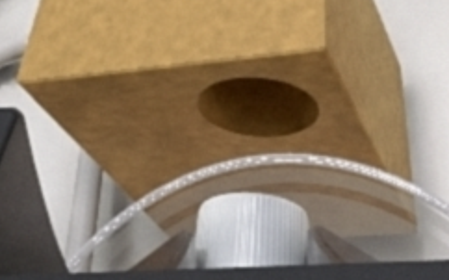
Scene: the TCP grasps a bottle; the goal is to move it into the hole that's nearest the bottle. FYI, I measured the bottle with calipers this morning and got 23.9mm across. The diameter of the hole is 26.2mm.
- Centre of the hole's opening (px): (257, 108)
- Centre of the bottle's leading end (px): (253, 212)
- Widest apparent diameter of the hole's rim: 123 px
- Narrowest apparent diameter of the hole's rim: 59 px
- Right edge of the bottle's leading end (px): (308, 217)
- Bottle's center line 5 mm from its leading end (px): (252, 242)
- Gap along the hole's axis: 20.9 mm
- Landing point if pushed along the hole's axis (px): (258, 104)
